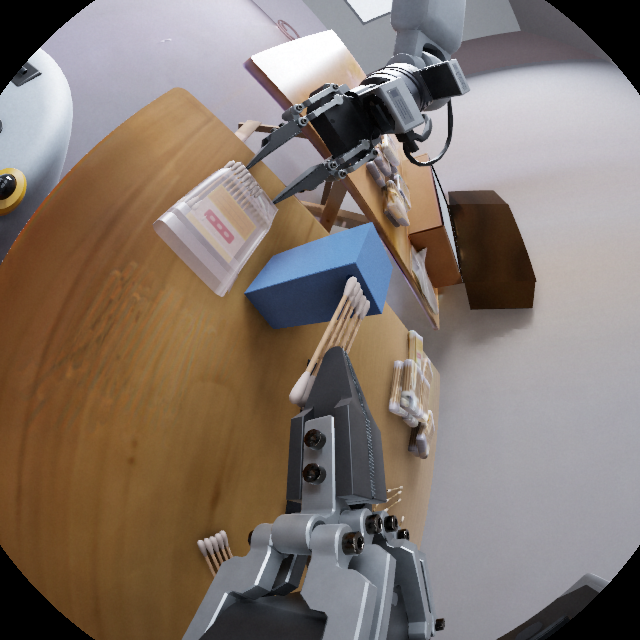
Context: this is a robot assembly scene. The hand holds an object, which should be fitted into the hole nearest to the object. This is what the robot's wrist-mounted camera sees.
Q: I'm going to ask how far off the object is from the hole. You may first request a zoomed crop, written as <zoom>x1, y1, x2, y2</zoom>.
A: <zoom>290, 240, 430, 380</zoom>
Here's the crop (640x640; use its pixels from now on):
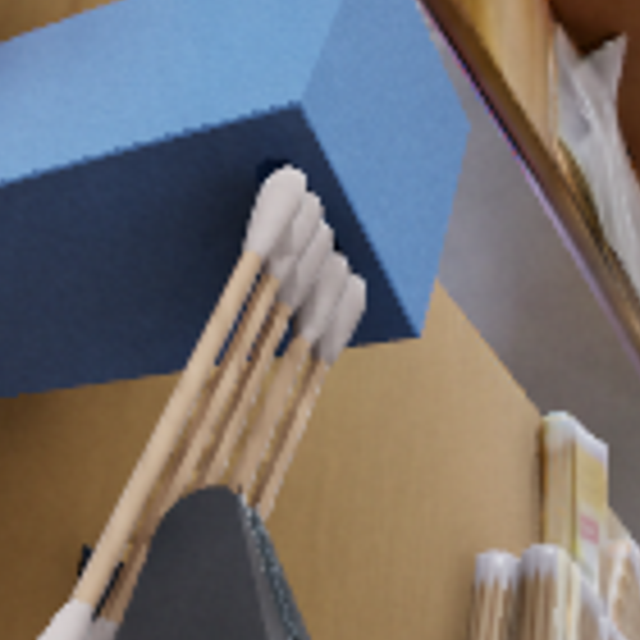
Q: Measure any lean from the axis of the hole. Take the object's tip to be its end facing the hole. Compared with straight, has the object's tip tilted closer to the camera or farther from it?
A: Closer to the camera.
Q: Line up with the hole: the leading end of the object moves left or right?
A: left
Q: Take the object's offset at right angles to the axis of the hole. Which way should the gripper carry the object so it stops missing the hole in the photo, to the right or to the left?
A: It should carry it to the left.
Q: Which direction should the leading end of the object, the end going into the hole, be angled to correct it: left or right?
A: left
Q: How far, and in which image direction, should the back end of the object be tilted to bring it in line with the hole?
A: 3° to the right
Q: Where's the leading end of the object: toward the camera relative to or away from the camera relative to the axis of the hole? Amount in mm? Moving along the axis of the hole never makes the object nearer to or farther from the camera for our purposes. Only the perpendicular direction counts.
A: toward, 4 mm
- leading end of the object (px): (323, 227)
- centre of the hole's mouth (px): (305, 231)
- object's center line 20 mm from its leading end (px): (266, 356)
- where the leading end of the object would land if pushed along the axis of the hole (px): (328, 215)
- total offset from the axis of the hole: 4 mm
